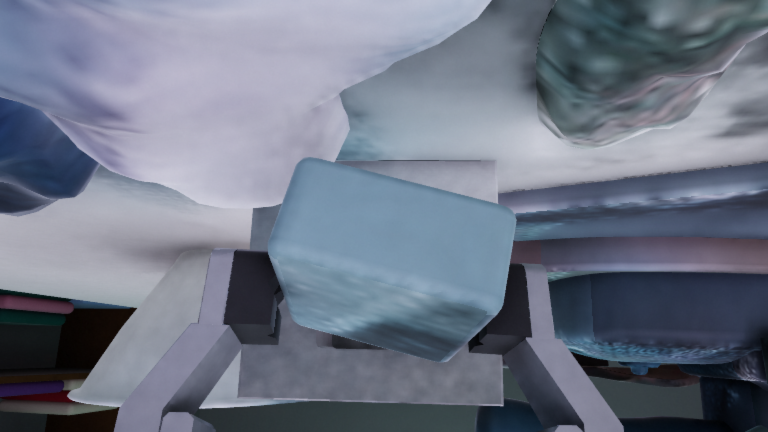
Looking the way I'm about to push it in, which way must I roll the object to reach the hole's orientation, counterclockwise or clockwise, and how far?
Counterclockwise, 13°.
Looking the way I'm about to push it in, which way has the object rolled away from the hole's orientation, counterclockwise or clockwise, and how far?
Clockwise, 13°.
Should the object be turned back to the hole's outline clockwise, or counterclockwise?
counterclockwise
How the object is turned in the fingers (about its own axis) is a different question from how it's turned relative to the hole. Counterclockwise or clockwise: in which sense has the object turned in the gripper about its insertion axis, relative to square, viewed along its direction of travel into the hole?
Clockwise
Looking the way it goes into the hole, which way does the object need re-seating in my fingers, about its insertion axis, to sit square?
Counterclockwise
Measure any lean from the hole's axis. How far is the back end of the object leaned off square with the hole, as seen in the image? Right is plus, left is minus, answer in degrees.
6°
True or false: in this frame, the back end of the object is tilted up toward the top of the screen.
True
